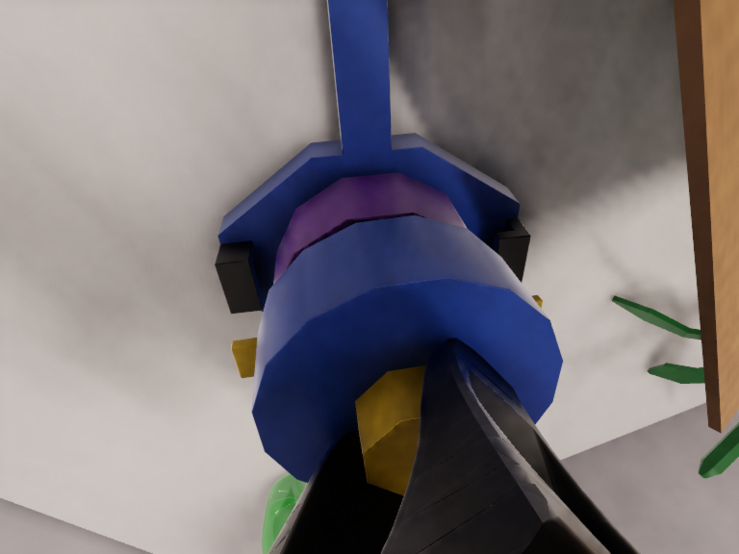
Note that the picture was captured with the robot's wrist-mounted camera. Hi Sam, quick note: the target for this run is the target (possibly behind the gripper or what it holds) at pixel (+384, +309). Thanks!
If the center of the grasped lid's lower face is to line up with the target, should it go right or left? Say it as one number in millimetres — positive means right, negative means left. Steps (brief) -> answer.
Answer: Leading end at (390, 331), target at (384, 309)
Gap along the axis ≈ 6.4 mm
Pushed straight on, it lands at (387, 316)
Its miss has a component of 1.3 px right
Scale that way ≈ 3.48 px/mm
Offset = 1.3 / 3.48 = 0.4 mm
Answer: -0.4

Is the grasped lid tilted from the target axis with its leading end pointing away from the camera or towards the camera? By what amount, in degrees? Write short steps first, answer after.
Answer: Leading end at (390, 331)
30 mm back along its center line: (416, 419)
If it were straight, that would be at (410, 425)
The difference has a component of 3.9 px towards the camera
At about 2.6 px/mm, that's 3.9 / 2.6 = 1.5 mm
Its back end leans asin(1.5 / 30) = 3° that way, so its leading end points away from the camera
Answer: Away, 3 deg

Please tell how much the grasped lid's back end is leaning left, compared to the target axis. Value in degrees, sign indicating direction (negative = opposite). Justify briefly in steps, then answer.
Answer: Leading end at (390, 331)
30 mm back along its center line: (416, 419)
If it were straight, that would be at (410, 425)
The difference has a component of 7.6 px right
At about 4.47 px/mm, that's 7.6 / 4.47 = 1.7 mm
Its back end leans asin(1.7 / 30) = 3° that way, so its leading end points left
Answer: -3

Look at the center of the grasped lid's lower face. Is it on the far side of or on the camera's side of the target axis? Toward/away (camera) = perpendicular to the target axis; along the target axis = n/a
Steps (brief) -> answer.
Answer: Leading end at (390, 331), target at (384, 309)
Gap along the axis ≈ 6.4 mm
Pushed straight on, it lands at (387, 316)
Its miss has a component of 6.9 px away from the camera
Scale that way ≈ 2.56 px/mm
Offset = 6.9 / 2.56 = 2.7 mm
Answer: Far side
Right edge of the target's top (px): (493, 287)
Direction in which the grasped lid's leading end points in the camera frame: [-0.15, -0.55, 0.82]
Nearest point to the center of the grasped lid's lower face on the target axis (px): (388, 325)
